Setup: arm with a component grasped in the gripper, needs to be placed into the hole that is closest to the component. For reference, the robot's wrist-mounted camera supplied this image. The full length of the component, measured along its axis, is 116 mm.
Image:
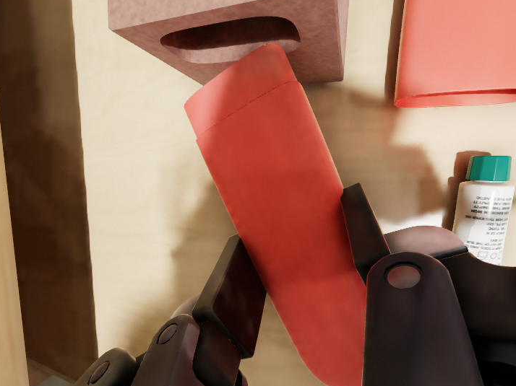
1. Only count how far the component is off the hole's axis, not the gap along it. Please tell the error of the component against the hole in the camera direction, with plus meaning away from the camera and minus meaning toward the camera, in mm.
+6.6 mm

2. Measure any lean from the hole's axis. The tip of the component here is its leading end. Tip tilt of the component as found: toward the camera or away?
As found, the tip is tilted 10° away from the camera.

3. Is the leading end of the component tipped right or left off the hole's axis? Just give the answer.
left

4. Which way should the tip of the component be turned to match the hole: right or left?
Right
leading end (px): (232, 81)
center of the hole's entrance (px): (229, 44)
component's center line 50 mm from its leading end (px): (287, 209)
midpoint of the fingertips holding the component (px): (301, 232)
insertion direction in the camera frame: [0.04, -0.99, -0.12]
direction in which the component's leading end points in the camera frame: [-0.40, -0.92, -0.01]
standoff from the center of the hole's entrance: 9.2 mm
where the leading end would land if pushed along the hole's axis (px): (232, 54)
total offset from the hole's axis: 6.7 mm
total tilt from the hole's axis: 26 degrees
